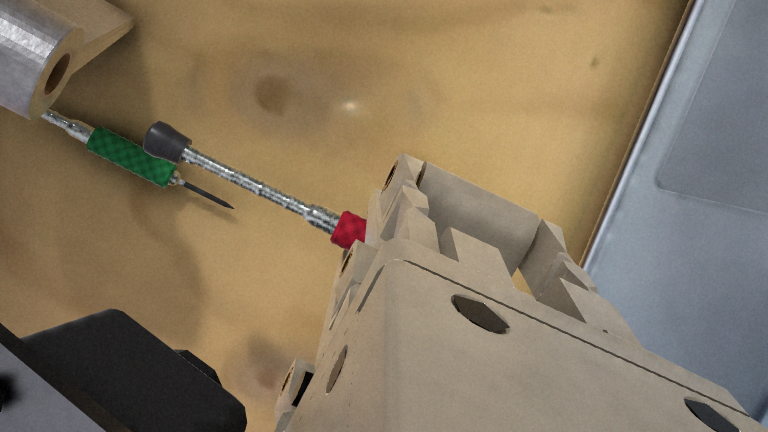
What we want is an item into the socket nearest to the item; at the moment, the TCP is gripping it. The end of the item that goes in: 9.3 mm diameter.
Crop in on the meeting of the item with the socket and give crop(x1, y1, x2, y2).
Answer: crop(0, 0, 350, 350)
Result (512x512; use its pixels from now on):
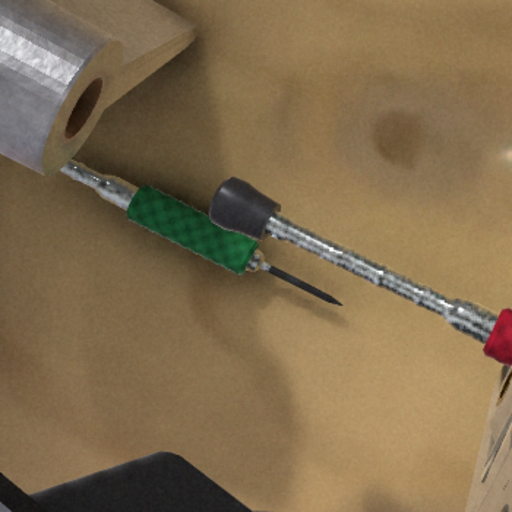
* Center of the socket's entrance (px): [83, 108]
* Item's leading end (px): [219, 197]
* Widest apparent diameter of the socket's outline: 70 px
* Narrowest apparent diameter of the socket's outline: 18 px
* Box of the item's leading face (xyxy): [206, 174, 232, 220]
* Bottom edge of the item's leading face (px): [208, 220]
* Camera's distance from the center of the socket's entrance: 19.7 cm
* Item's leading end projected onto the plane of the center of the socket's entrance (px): [70, 119]

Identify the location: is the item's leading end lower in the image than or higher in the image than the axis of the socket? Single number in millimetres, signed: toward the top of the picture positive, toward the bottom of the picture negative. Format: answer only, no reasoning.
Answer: -3

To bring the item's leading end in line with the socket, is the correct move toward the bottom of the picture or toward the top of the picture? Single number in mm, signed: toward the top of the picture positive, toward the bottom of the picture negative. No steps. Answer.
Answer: 3

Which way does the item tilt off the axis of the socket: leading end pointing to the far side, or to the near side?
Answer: Far side

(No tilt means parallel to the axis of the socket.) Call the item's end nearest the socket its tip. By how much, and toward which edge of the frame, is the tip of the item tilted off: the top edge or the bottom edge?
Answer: 2° toward the bottom edge

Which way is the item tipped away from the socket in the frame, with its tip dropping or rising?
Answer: dropping

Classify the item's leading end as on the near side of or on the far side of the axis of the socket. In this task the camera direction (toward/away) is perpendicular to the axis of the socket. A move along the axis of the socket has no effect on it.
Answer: Near side

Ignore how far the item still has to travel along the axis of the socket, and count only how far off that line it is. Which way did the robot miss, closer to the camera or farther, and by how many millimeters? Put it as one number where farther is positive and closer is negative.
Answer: -4 mm
